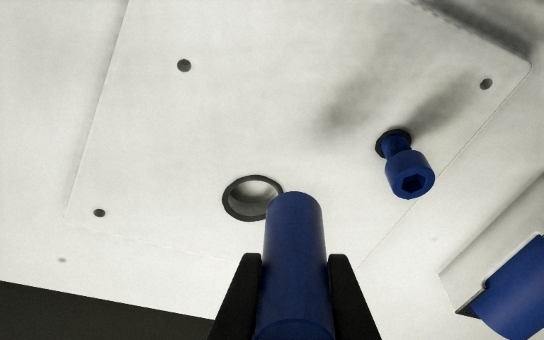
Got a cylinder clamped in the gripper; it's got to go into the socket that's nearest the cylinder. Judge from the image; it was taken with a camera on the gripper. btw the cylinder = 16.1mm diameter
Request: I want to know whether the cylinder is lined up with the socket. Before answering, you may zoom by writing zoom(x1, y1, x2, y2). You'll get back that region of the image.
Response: zoom(100, 20, 420, 340)
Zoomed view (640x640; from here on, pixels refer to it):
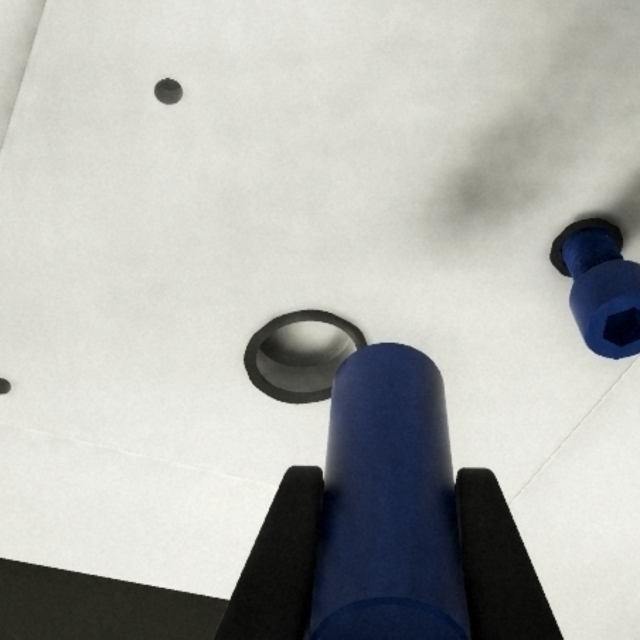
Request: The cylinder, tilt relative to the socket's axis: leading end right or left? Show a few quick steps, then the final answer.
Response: Leading end at [388, 389]
30 mm back along its center line: [388, 528]
If it were straight, that would be at [422, 565]
The difference has a component of 28.8 px left
At about 8.47 px/mm, that's 28.8 / 8.47 = 3.4 mm
Its back end leans asin(3.4 / 30) = 7° that way, so its leading end points right
Answer: right
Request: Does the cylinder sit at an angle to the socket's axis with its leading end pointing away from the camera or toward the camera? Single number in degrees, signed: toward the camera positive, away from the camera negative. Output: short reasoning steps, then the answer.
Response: If it were straight, the cylinder would be seen about 45° from end-on
It's seen about 32° from end-on
Its back end leans 45 - 32 = 13° toward the camera, so its leading end points away from the camera
Answer: -13
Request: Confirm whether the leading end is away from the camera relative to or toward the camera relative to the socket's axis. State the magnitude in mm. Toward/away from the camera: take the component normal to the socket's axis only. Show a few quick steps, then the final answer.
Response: Leading end at [388, 389], socket at [307, 359]
Gap along the axis ≈ 20.6 mm
Pushed straight in, it lands at [370, 299]
Its miss has a component of 50.5 px toward the camera
Scale that way ≈ 4.55 px/mm
Offset = 50.5 / 4.55 = 11.1 mm
Answer: 11.1 mm toward
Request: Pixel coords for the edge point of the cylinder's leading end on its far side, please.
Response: [392, 435]
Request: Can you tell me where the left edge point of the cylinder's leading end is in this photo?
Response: [332, 394]
